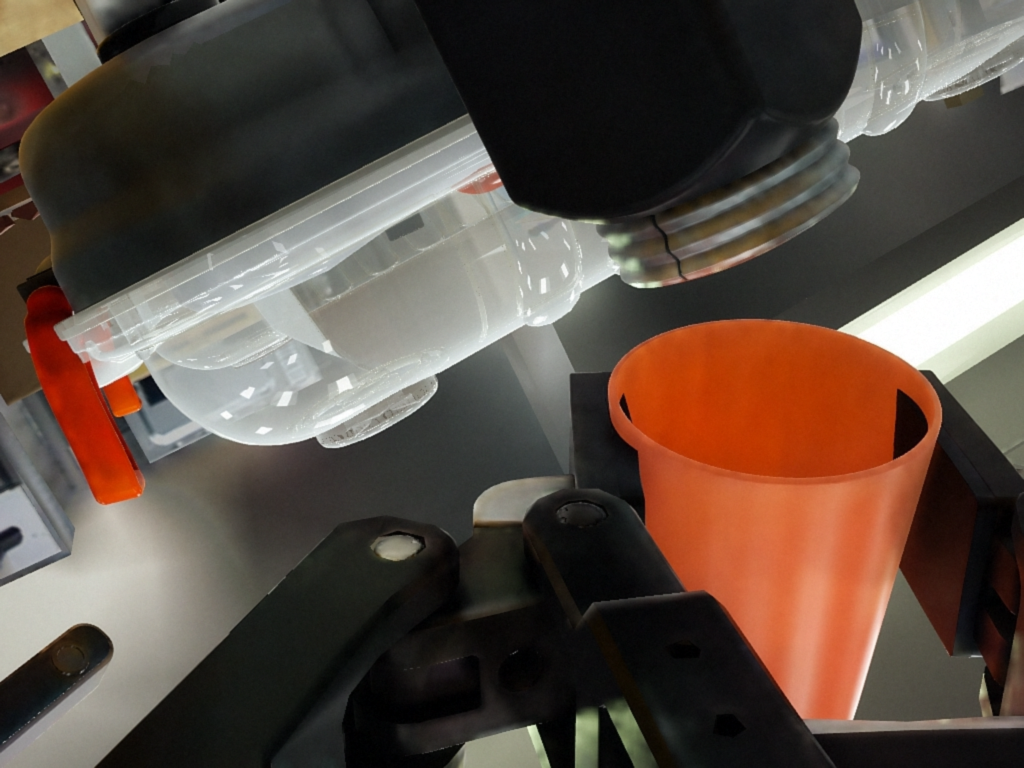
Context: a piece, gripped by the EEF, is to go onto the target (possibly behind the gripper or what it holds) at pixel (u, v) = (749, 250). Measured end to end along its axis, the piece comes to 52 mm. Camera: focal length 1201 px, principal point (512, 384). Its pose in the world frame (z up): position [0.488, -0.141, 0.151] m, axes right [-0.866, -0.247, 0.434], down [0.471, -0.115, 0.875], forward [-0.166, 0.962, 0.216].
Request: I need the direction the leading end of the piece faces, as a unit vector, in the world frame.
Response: [-0.31, -0.35, -0.88]

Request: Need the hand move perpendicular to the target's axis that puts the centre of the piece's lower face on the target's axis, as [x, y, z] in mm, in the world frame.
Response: [-4.7, 0.7, 0.0]

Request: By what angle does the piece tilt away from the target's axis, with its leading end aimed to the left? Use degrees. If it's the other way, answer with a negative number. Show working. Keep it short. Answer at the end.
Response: Leading end at (772, 387)
30 mm back along its center line: (755, 581)
If it were straight, that would be at (862, 590)
The difference has a component of 96.5 px to the left
At about 7.66 px/mm, that's 96.5 / 7.66 = 12.6 mm
Its tail end leans asin(12.6 / 30) = 25° that way, so its leading end points to the right
=> -25

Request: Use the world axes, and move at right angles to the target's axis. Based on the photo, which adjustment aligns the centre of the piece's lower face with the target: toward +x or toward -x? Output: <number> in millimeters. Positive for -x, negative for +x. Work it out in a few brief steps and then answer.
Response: Move to the right ≈ 4.1 mm, along [-0.93, -0.37, 0.00]
Move further from the camera ≈ 2.4 mm, along [-0.37, 0.93, 0.00]
x: 4.1 × -0.93 + 2.4 × -0.37 = -4.7 mm
=> 4.7

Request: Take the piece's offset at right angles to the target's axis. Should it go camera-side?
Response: No.

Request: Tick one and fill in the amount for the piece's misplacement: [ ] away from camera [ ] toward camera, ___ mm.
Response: Toward camera, 2.4 mm

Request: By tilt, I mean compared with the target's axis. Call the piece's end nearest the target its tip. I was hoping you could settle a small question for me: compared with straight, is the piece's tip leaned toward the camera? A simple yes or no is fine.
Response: Yes

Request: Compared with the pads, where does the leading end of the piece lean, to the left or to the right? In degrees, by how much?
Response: Left, 1 deg
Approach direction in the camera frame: [-0.43, -0.87, -0.22]
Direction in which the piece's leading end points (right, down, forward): [-0.03, -0.88, -0.48]
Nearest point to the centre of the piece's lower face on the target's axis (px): (800, 369)
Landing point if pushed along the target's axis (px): (719, 268)
